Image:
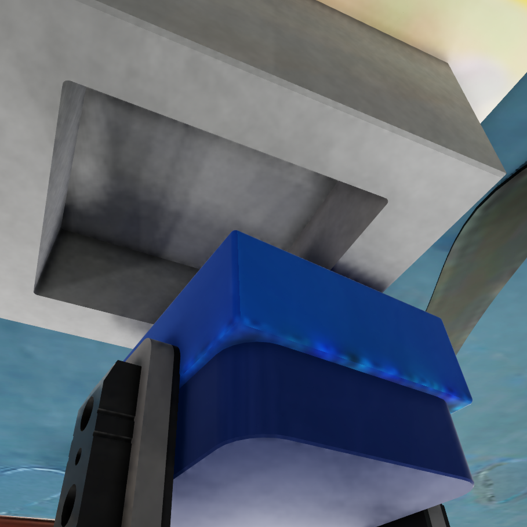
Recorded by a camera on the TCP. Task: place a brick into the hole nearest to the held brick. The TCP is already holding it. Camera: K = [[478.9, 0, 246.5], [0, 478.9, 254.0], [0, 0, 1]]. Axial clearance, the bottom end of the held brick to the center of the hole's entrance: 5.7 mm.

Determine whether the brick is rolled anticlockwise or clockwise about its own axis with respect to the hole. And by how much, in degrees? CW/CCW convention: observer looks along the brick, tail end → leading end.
10.0 deg clockwise
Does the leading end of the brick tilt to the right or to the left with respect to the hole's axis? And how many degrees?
4.1 deg left
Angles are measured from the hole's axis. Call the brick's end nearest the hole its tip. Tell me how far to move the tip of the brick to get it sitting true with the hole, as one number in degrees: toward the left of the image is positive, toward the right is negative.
-4.1°
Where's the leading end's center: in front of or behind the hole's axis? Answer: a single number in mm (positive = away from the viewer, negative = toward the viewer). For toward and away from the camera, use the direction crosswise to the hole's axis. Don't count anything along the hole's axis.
27.7
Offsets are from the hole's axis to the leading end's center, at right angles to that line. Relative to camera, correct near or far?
Near
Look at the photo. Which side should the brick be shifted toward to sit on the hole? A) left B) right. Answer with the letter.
A
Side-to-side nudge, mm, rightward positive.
-22.1 mm
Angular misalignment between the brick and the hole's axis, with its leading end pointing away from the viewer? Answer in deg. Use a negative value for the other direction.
1.1
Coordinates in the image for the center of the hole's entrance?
[189, 252]
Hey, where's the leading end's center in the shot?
[272, 342]
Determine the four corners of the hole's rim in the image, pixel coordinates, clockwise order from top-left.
[63, 78], [390, 199], [260, 351], [33, 294]
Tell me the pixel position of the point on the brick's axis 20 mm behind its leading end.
[278, 413]
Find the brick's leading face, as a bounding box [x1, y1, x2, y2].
[116, 225, 442, 413]
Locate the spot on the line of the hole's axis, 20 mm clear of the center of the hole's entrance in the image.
[178, 324]
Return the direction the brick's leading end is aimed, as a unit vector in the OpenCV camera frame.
[-0.04, -0.73, 0.68]
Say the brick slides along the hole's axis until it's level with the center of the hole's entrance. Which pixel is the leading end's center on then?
[272, 325]
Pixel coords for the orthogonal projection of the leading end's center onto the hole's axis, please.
[186, 271]
